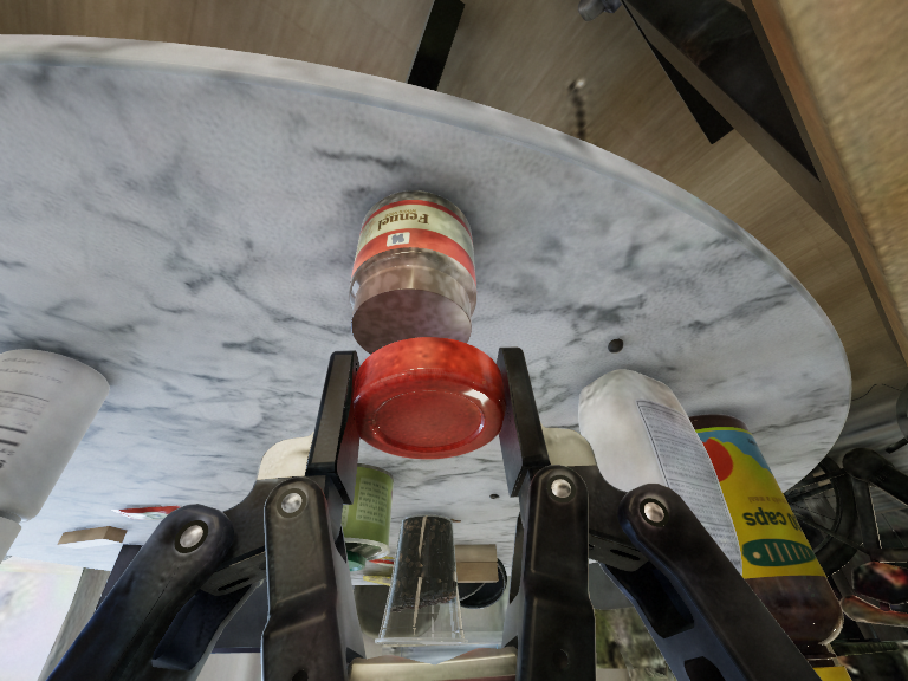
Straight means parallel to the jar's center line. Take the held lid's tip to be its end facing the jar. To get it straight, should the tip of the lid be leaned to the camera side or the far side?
Lean it 5° to the camera side.

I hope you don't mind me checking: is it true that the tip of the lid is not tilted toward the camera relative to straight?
Yes

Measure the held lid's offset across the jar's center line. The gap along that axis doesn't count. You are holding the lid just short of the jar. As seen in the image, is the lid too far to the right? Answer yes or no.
Yes

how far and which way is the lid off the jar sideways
6.0 mm right

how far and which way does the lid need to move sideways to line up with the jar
6.0 mm left
